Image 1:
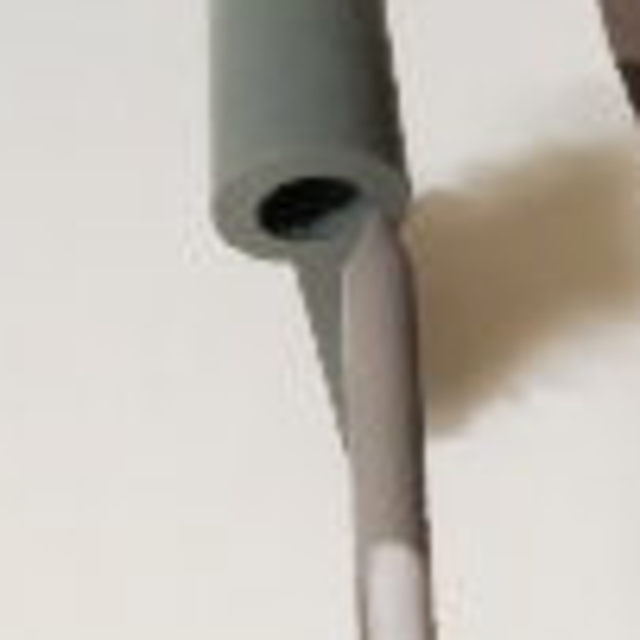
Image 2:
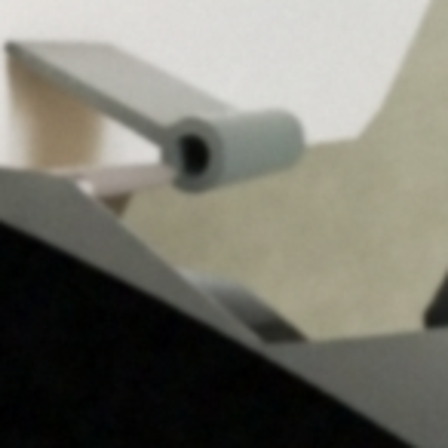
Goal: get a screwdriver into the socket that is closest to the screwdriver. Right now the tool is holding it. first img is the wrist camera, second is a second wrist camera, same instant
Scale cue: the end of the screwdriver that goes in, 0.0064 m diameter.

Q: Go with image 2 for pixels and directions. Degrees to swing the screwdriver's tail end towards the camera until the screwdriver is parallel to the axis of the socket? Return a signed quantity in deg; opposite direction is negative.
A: -2
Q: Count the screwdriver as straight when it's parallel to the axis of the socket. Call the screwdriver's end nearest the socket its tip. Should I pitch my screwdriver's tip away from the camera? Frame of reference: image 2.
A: No.
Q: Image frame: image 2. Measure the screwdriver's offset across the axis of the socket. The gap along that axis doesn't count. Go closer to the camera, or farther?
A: Closer.
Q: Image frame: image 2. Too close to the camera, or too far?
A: Too far.
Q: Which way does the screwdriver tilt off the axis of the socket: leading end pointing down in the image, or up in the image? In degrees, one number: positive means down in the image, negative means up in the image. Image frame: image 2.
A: 3
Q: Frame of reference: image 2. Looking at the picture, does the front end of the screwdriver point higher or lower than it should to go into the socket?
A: lower
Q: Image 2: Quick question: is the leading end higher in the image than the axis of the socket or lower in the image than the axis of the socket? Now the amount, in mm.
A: 3 mm lower
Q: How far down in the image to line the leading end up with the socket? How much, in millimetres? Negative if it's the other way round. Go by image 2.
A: -3
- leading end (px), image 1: (377,214)
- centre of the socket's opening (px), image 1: (312,210)
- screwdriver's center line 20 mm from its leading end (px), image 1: (383,372)
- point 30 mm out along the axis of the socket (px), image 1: (336,461)
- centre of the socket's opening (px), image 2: (190,155)
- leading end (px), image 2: (175,173)
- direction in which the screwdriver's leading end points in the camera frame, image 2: [0.59, 0.05, 0.81]
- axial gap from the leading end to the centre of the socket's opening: 0 mm
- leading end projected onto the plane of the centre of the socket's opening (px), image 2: (175,173)
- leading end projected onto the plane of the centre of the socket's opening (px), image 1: (377,213)
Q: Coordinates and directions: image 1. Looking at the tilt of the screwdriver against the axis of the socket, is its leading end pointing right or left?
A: right
